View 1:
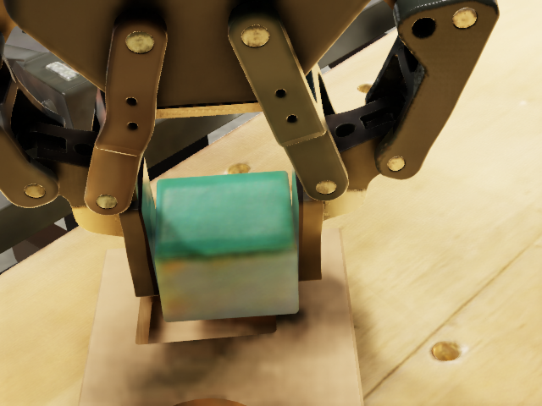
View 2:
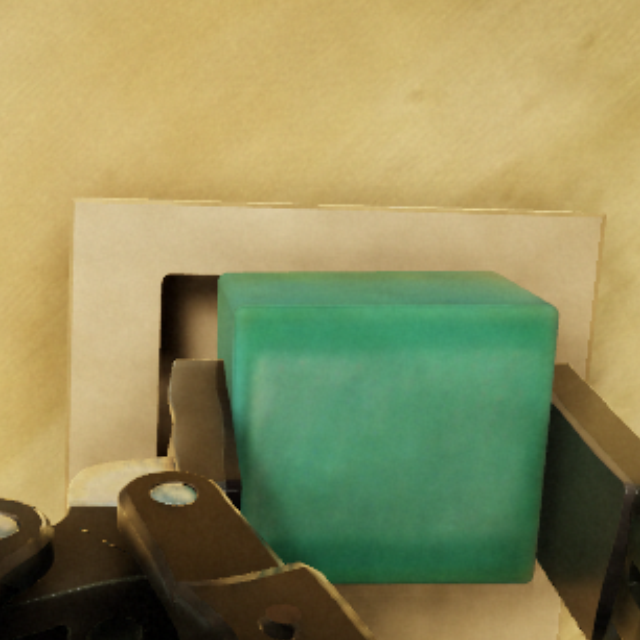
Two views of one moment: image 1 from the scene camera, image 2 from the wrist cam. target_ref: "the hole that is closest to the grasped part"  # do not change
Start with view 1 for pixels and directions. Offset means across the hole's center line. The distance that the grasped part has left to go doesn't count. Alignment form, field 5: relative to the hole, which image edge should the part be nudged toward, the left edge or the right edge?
Left edge

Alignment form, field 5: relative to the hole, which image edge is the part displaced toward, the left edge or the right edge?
Right edge

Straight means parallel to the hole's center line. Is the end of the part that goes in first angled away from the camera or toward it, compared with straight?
away

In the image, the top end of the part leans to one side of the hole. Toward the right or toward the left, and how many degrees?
Toward the right, 2.5°

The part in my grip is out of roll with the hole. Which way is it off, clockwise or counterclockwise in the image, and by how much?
Counterclockwise, by 1.7°.

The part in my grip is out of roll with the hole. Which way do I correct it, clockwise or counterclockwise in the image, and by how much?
Clockwise, by 1.7°.

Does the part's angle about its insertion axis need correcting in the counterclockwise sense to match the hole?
No.

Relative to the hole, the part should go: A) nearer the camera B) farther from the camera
A
